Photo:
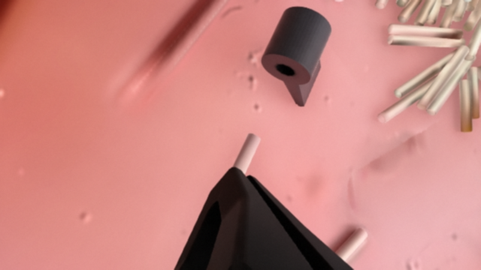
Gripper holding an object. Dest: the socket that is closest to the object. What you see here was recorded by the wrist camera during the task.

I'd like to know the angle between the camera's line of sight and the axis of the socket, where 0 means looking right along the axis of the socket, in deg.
64.0 deg
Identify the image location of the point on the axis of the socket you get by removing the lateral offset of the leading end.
(255, 135)
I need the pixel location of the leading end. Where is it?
(254, 135)
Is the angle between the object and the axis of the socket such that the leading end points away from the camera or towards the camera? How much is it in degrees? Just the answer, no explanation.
towards, 3.8 deg
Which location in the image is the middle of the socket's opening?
(285, 70)
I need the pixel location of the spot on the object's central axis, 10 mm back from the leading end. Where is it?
(243, 160)
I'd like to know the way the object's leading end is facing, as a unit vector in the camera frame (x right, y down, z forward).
[0.42, -0.89, 0.18]
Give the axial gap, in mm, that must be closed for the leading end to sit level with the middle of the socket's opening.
28.2 mm
